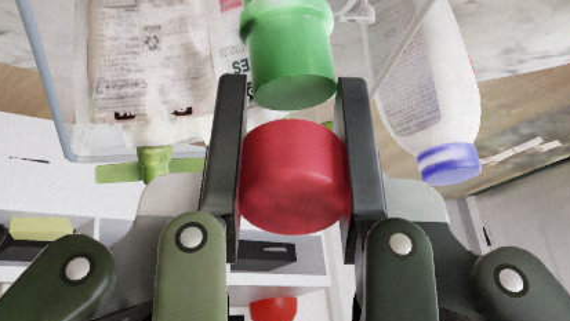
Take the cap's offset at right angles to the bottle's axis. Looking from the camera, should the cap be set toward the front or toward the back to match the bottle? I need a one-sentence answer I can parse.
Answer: It should be set toward the back.

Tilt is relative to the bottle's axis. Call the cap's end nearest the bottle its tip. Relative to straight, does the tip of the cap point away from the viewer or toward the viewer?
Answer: away

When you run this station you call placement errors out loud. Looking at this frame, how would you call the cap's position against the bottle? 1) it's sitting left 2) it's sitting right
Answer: 1

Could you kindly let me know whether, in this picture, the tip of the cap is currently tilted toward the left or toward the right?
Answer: The tip is tilted toward the right.

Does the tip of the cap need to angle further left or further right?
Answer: Further left
